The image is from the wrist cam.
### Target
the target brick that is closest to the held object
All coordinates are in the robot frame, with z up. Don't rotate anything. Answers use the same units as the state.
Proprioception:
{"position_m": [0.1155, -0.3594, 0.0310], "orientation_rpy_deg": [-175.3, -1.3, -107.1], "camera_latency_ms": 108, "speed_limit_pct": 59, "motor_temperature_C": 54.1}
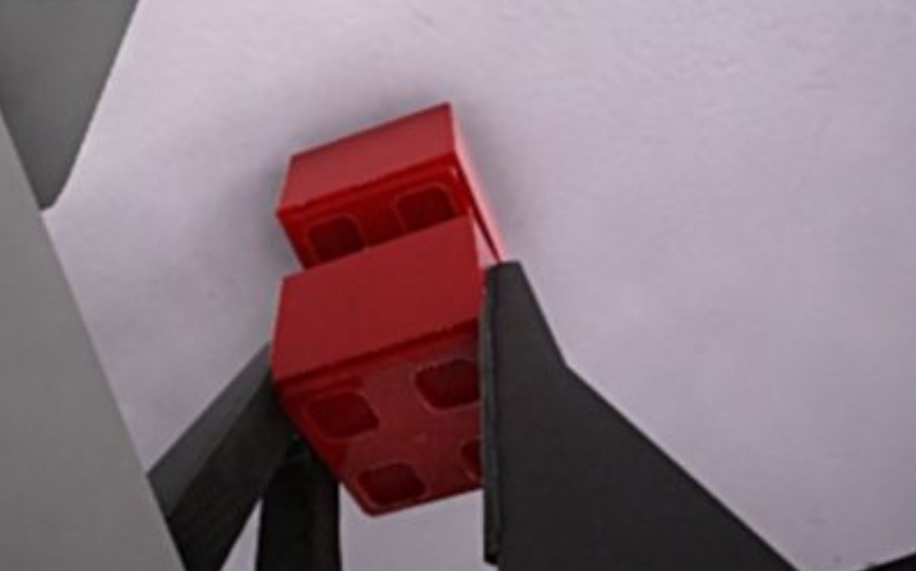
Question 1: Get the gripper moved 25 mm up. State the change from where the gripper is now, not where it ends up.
[0.0000, 0.0000, 0.0250]
